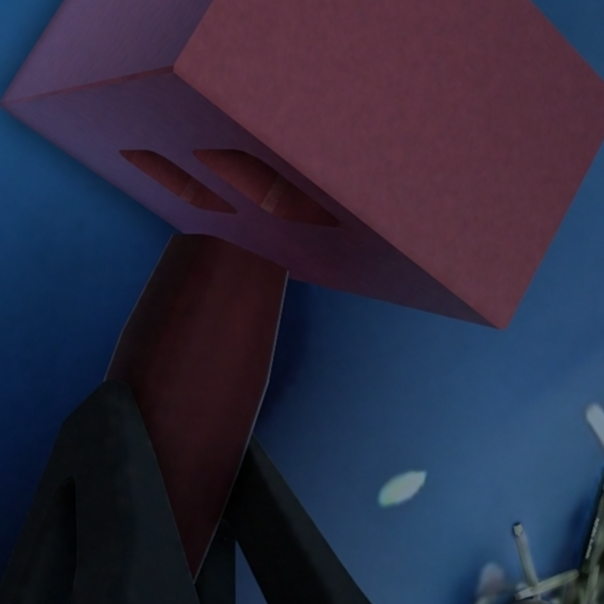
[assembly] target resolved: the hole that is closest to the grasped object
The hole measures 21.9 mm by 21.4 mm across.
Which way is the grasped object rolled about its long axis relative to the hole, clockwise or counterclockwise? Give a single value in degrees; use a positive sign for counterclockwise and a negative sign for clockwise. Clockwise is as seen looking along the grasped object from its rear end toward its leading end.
0.5
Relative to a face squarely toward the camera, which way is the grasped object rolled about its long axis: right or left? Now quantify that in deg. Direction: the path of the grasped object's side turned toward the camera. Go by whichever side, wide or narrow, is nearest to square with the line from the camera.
29.0 degrees right
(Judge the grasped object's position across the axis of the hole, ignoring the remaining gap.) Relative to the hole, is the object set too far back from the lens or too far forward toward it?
Too far back from the lens, 2.4 mm.
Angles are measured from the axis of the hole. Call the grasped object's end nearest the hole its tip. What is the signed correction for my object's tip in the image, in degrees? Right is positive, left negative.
10.6°
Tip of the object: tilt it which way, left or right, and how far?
10.6° to the right
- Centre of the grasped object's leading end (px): (229, 252)
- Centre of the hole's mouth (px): (264, 188)
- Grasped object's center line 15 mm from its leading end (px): (198, 342)
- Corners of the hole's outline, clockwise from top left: (183, 149), (248, 148), (352, 229), (278, 219)
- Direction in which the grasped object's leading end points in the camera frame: [0.33, -0.93, 0.14]
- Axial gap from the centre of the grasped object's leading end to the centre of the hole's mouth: 11.3 mm
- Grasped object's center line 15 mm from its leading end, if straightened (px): (182, 335)
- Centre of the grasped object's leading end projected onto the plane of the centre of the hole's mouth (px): (264, 192)
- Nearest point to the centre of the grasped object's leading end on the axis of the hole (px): (229, 249)
